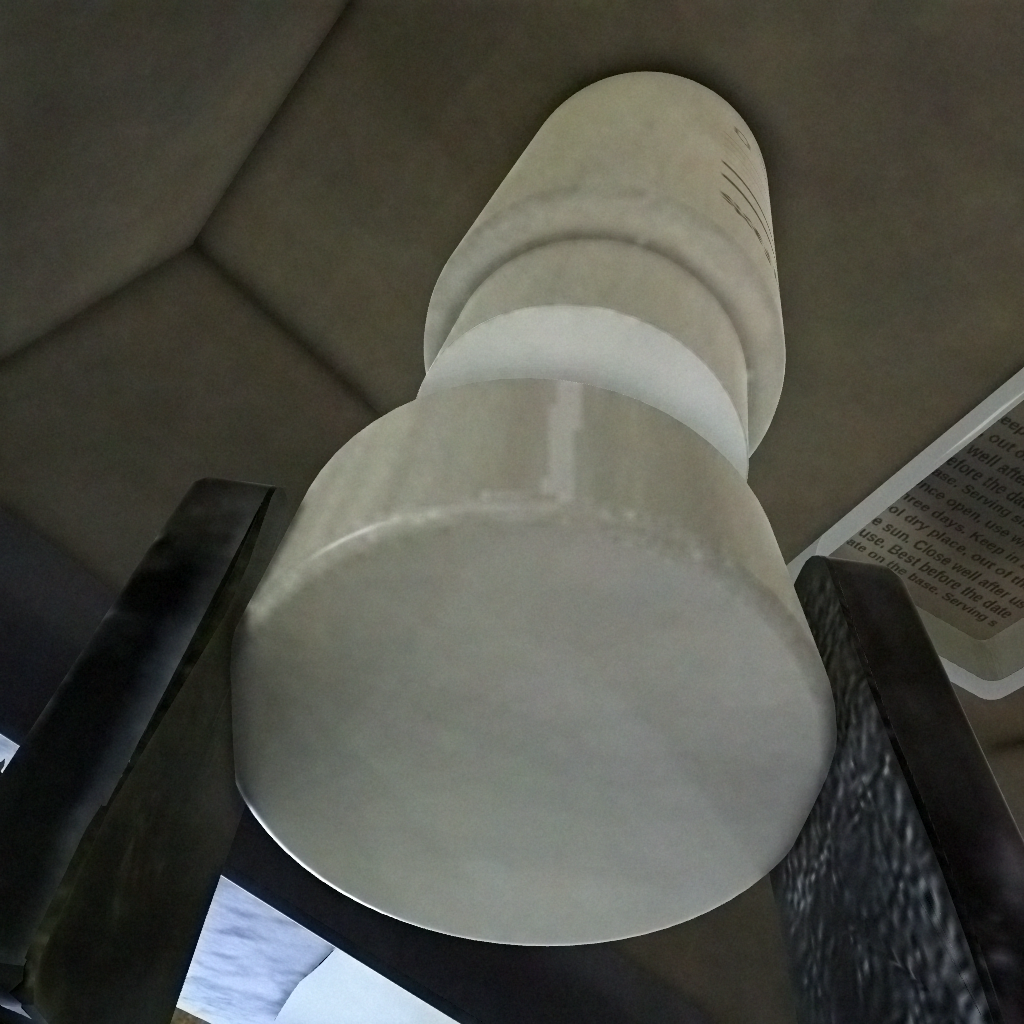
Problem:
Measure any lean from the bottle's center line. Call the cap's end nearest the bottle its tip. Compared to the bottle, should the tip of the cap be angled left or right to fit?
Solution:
Right.
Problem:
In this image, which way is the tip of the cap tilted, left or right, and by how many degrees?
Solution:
Left, 7 degrees
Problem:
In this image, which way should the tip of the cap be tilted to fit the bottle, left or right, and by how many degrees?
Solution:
Right, 7 degrees
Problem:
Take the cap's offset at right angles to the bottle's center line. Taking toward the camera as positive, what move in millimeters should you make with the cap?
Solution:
-2.5 mm
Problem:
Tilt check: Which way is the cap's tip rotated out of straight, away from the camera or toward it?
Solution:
The tip is rotated 8° away from the camera.
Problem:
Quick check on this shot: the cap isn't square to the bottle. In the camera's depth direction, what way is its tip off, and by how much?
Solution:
Away from the camera, 8°
